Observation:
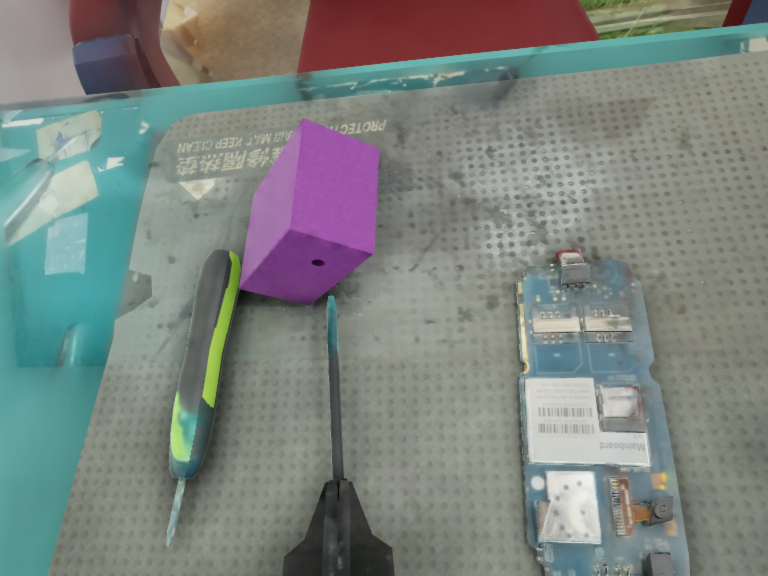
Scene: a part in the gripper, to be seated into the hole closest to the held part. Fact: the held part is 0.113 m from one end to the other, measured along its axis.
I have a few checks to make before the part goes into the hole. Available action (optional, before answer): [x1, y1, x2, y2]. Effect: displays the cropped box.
[240, 240, 420, 420]
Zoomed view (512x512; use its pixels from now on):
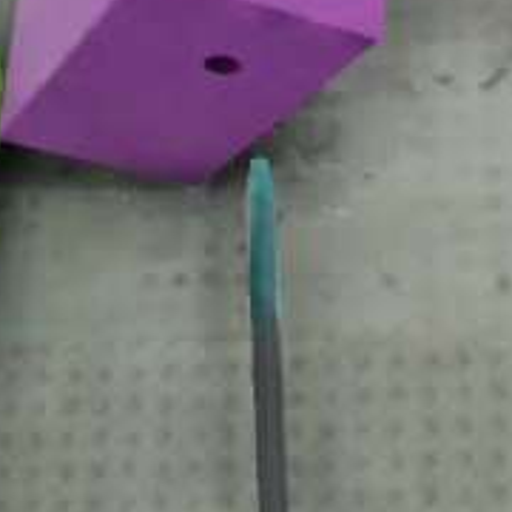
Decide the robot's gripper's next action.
Tilt the part's tail end 7° to the left and 5° toward the viewer, pivoting on its leading end. Shift the part 5.6 mm to the left and 4.6 mm toward the viewer. Then guide it straight in.
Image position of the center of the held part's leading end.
(258, 160)
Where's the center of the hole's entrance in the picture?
(222, 64)
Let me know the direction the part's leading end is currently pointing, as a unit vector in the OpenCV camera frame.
[-0.07, -0.95, 0.32]
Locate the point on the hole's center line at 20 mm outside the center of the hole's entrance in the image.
(208, 213)
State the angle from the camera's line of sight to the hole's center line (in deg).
63°
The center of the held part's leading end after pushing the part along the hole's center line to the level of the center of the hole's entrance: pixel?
(265, 84)
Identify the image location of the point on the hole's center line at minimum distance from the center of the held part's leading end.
(215, 141)
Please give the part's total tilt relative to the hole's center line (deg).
8°
